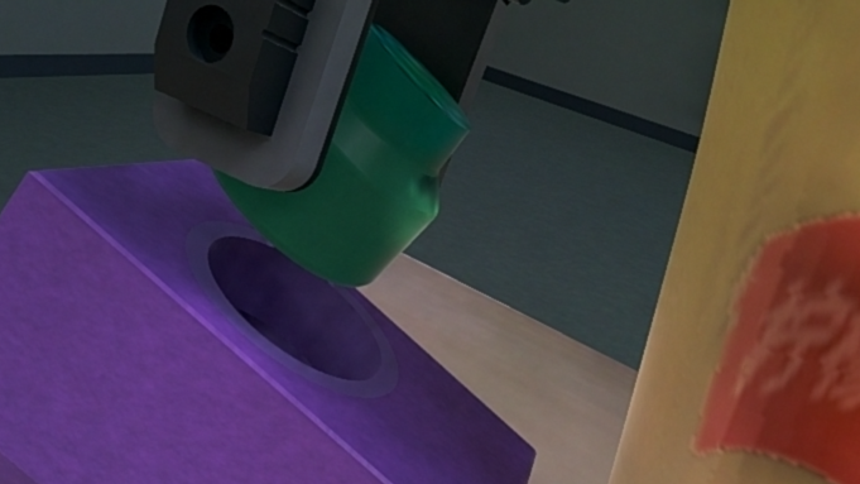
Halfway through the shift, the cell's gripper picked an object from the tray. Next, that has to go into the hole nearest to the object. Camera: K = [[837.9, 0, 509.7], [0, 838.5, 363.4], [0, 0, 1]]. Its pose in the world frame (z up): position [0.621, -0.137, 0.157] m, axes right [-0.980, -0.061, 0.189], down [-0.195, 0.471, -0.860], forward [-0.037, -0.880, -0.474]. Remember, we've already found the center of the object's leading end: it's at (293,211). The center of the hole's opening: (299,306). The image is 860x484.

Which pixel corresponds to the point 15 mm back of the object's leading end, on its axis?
(359,141)
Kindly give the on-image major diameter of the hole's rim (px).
211
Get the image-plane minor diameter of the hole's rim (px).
82
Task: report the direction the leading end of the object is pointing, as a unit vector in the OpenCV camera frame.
[-0.72, 0.63, 0.29]
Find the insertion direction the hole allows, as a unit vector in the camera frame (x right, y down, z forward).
[-0.66, 0.69, 0.29]
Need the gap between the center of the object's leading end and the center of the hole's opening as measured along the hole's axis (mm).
15.1
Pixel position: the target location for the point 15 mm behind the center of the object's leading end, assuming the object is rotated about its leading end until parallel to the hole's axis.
(353,135)
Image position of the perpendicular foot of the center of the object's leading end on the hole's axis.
(354,241)
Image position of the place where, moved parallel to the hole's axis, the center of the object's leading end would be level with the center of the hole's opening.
(237,283)
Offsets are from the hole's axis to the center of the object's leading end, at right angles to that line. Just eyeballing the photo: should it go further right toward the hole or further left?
It should go further right.
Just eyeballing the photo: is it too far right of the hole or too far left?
It's too far left.
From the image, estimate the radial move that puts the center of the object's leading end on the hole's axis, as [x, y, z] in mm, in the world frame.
[-8.2, -7.5, -5.8]
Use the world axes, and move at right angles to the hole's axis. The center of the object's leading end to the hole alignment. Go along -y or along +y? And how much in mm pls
7.5 mm -y
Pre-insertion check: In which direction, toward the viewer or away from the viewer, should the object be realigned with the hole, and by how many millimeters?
Away from the viewer, 7.6 mm
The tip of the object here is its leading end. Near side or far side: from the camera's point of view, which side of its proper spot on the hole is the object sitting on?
Near side
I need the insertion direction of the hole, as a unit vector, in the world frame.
[0.50, 0.11, -0.86]
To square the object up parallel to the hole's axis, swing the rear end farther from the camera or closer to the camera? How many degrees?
1° farther
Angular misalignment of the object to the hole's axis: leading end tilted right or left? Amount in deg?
5° left
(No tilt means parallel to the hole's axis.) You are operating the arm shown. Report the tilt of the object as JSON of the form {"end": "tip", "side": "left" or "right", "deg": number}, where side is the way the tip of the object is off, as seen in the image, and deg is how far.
{"end": "tip", "side": "left", "deg": 5}
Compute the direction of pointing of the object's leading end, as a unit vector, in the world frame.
[0.57, 0.09, -0.81]
